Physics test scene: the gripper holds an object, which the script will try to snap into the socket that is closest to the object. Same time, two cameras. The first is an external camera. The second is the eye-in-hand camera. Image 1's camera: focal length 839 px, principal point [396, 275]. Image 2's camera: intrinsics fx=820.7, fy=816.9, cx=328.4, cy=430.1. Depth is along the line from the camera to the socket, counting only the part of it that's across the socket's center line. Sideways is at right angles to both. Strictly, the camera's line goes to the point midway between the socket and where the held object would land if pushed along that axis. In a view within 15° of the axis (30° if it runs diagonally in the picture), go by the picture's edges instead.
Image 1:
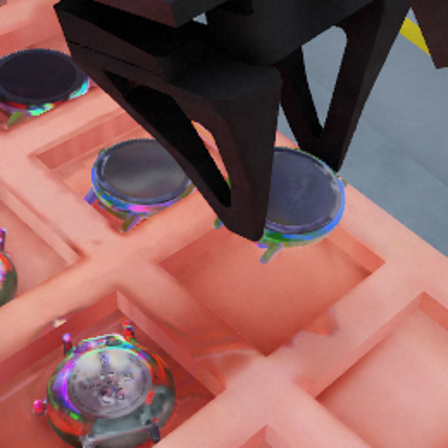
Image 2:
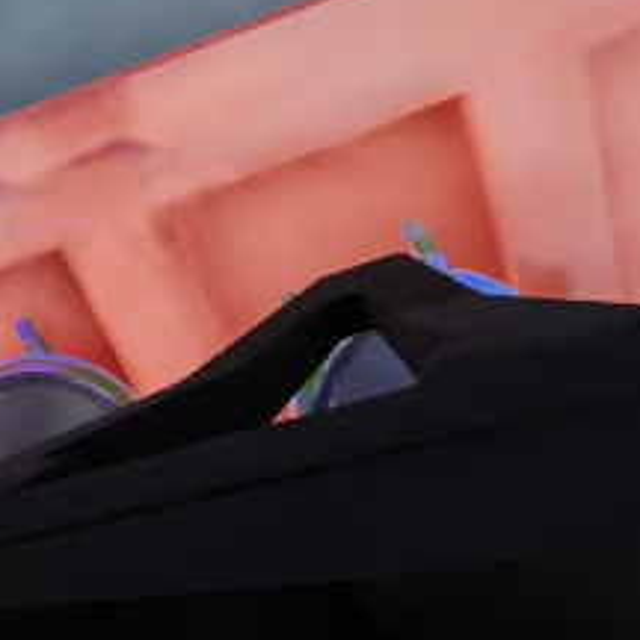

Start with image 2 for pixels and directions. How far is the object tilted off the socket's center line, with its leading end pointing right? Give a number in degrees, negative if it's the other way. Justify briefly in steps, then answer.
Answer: Leading end at [411, 386]
10 mm back along its center line: [432, 412]
If it were straight, that would be at [424, 414]
The difference has a component of 8.3 px right
At about 6.65 px/mm, that's 8.3 / 6.65 = 1.2 mm
Its tail end leans asin(1.2 / 10) = 7° that way, so its leading end points left
Final answer: -7
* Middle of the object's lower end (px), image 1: [282, 208]
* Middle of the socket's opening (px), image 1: [275, 263]
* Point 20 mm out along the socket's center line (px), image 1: [279, 228]
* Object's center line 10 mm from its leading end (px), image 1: [286, 190]
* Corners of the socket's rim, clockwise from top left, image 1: [156, 263], [283, 183], [387, 262], [266, 358]
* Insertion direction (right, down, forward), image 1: [-0.18, 0.63, 0.75]
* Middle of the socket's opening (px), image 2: [373, 317]
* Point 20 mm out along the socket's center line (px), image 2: [392, 357]
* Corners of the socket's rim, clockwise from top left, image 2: [160, 207], [474, 86], [550, 407], [293, 500]
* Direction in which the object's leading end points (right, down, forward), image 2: [-0.24, -0.43, 0.87]
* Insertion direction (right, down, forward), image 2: [-0.12, -0.47, 0.87]
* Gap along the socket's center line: 31.8 mm
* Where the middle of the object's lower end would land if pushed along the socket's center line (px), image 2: [377, 317]
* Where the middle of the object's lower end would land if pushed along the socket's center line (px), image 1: [276, 264]

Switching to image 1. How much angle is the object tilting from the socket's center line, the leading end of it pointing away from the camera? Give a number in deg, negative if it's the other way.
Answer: 5

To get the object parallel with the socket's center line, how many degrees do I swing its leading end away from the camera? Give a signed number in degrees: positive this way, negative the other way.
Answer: -5
